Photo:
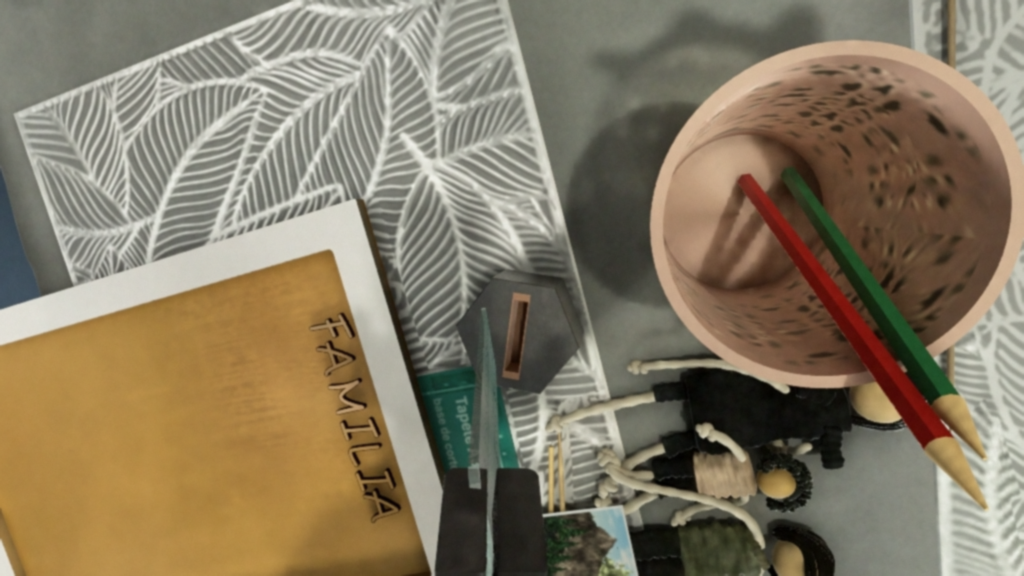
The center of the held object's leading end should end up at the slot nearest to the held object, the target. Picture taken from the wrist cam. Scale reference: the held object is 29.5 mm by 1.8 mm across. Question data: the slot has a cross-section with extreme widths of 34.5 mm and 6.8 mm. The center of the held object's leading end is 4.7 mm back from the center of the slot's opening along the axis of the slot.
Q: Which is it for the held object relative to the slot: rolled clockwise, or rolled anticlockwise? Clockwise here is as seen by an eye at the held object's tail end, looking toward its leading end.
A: anticlockwise
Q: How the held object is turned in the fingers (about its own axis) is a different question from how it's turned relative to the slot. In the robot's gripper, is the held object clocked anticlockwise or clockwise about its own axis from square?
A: anticlockwise
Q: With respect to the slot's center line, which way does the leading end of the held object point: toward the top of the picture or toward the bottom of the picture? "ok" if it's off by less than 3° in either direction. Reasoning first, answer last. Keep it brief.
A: Leading end at (488, 338)
50 mm back along its center line: (488, 367)
If it were straight, that would be at (458, 369)
The difference has a component of 2.9 px toward the top of the picture
At about 2.57 px/mm, that's 2.9 / 2.57 = 1.1 mm
Its tail end leans asin(1.1 / 50) = 1° that way, so its leading end points toward the bottom of the picture
Answer: ok
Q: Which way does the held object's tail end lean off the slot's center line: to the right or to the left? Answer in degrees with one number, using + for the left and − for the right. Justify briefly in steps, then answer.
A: Leading end at (488, 338)
50 mm back along its center line: (488, 367)
If it were straight, that would be at (458, 369)
The difference has a component of 29.6 px to the right
At about 2.59 px/mm, that's 29.6 / 2.59 = 11.4 mm
Its tail end leans asin(11.4 / 50) = 13° that way, so its leading end points to the left
Answer: -13
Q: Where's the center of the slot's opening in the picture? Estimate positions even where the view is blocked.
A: (516, 336)
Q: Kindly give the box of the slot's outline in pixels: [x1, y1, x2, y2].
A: [504, 299, 528, 373]
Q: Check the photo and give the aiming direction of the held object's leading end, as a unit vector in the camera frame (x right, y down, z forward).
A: [-0.04, -0.13, 0.99]
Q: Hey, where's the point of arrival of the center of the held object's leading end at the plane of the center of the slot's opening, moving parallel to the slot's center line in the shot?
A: (491, 336)
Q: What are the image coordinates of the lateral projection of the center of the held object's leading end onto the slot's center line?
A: (514, 339)
